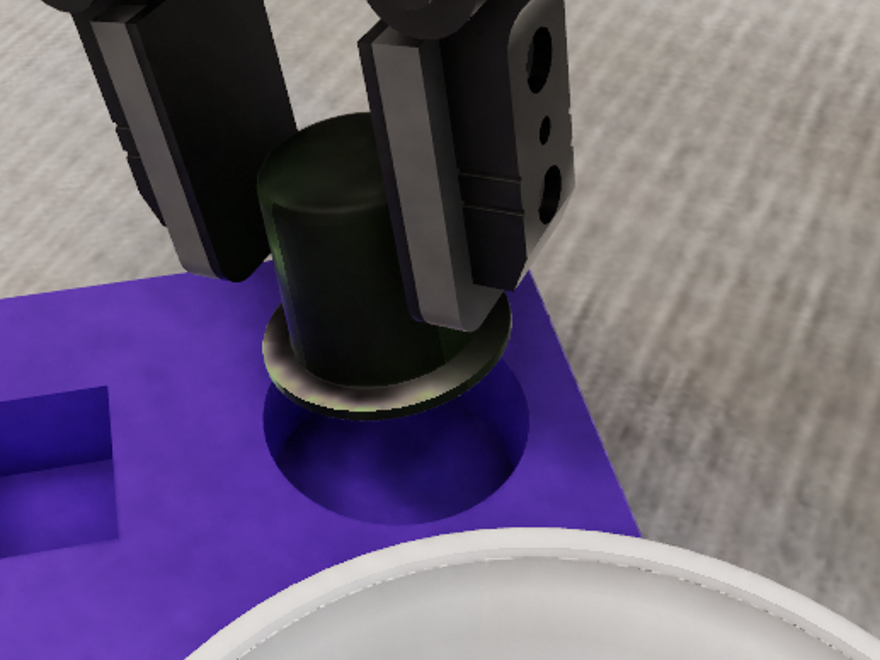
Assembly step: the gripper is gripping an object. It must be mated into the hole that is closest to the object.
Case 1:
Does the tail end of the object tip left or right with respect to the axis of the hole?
Left

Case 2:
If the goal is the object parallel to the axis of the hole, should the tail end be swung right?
Yes

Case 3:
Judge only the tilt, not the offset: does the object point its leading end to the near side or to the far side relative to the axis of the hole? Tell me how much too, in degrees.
Near side, 7.4 degrees

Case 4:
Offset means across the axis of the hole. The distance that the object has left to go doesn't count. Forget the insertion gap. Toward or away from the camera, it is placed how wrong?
Too far away from the camera
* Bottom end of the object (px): (386, 334)
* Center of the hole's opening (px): (395, 412)
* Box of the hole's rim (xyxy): [262, 316, 528, 525]
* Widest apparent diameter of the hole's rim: 266 px
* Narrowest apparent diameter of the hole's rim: 208 px
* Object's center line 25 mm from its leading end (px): (353, 180)
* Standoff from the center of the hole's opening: 0.82 cm
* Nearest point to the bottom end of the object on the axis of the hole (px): (396, 374)
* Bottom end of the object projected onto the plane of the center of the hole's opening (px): (386, 372)
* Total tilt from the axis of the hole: 12.6 degrees
